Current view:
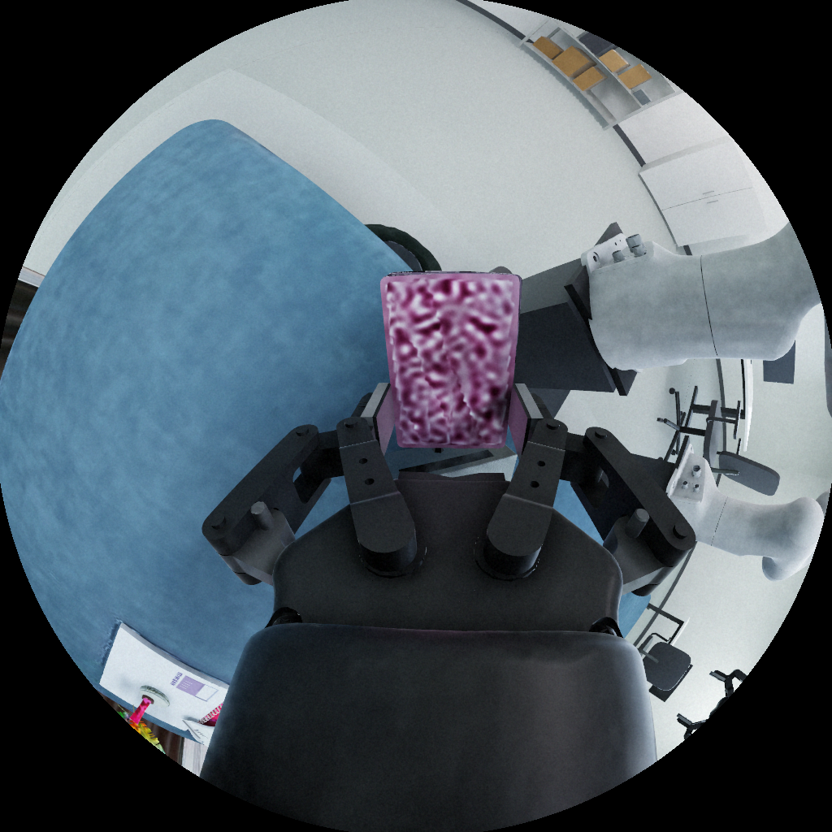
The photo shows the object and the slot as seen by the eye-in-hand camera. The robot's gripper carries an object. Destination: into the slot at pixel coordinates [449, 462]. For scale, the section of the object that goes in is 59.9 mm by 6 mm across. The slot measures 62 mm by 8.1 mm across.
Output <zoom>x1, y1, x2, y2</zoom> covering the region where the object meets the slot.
<zoom>250, 210, 570, 530</zoom>
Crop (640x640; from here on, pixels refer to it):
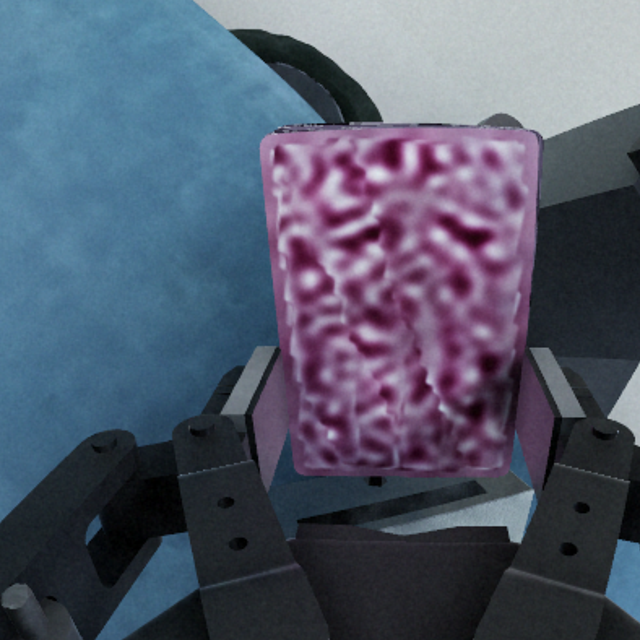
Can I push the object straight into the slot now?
Not yet. Swing the object's rear end 3° right and 6° to the far side, pivoting on its leading end. Twist it 28° counterclockwise, as seen from its rear end. Move the object 0.0055 m to the far side. Then guide it straight in.
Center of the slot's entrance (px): (397, 506)
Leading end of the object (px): (401, 471)
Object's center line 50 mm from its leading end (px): (404, 300)
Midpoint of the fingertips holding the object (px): (403, 384)
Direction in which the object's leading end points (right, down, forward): [0.05, 0.85, 0.53]
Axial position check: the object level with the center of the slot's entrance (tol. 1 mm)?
No
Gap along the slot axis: 0.0160 m
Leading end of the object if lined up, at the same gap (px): (402, 461)
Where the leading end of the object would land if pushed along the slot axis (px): (396, 517)
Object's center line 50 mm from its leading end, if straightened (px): (417, 294)
